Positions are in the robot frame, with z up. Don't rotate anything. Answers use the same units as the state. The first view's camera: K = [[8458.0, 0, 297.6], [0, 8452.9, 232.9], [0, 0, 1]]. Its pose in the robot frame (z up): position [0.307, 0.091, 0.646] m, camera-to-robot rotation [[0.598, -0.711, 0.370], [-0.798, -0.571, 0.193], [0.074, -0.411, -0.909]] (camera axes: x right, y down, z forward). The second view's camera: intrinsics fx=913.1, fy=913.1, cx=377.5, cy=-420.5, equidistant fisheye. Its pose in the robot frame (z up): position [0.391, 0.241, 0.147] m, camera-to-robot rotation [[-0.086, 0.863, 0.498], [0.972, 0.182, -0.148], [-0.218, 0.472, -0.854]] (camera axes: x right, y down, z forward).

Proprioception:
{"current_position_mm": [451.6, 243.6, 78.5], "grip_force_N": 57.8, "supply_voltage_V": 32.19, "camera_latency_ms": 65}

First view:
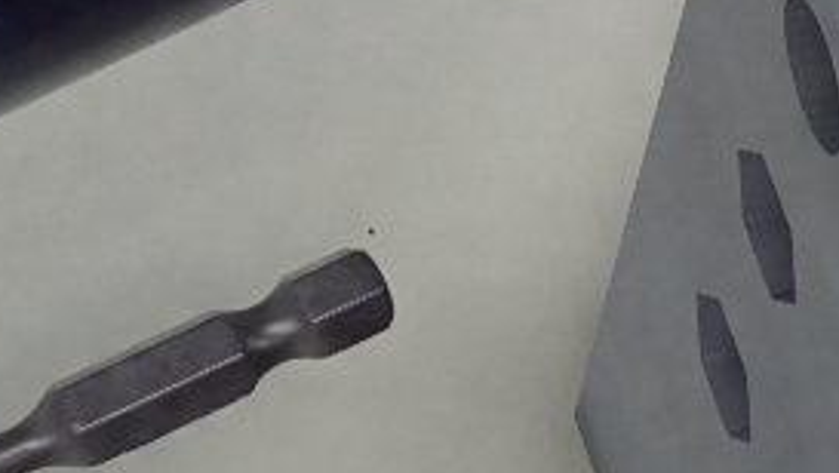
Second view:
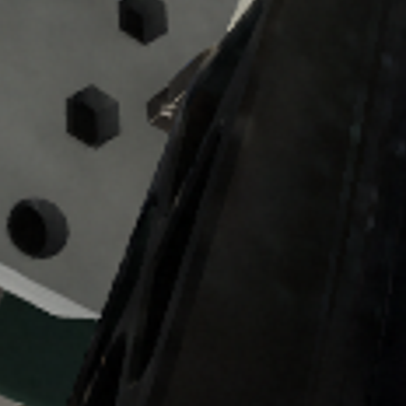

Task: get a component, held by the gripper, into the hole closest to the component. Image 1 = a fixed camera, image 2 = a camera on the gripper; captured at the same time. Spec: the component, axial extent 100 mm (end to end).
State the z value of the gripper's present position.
78.5

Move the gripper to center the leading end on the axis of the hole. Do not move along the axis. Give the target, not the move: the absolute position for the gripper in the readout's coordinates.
[450.6, 242.2, 73.9]
